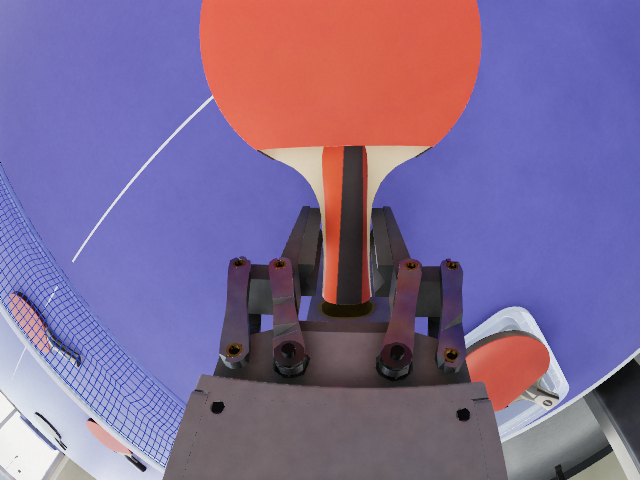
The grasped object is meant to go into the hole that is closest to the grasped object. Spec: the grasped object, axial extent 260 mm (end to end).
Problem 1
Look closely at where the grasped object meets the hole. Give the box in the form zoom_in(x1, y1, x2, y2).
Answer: zoom_in(210, 110, 460, 360)
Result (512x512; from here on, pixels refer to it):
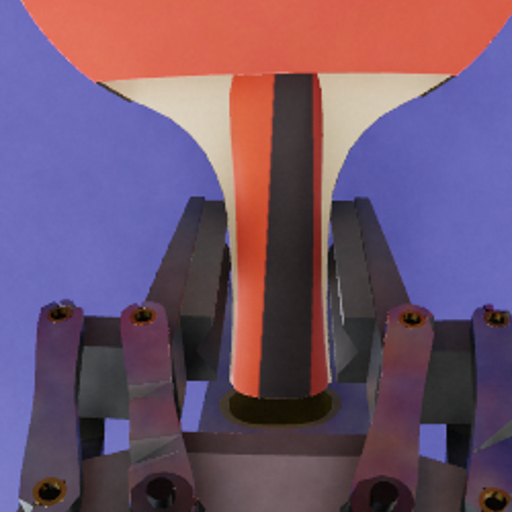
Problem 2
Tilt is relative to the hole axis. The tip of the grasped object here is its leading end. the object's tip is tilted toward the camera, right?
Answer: no
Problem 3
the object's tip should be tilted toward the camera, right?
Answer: yes
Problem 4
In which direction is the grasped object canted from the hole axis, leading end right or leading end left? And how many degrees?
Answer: Left, 1°
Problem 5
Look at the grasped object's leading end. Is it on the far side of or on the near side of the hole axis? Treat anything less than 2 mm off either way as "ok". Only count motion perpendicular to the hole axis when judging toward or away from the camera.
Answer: ok
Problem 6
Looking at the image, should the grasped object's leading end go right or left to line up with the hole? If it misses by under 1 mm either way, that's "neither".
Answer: neither
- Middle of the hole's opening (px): (280, 403)
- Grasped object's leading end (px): (280, 378)
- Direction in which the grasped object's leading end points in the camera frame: [0.05, 0.89, 0.46]
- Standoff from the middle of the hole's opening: 10.3 mm
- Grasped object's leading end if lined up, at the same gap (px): (279, 378)
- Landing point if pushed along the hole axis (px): (281, 403)
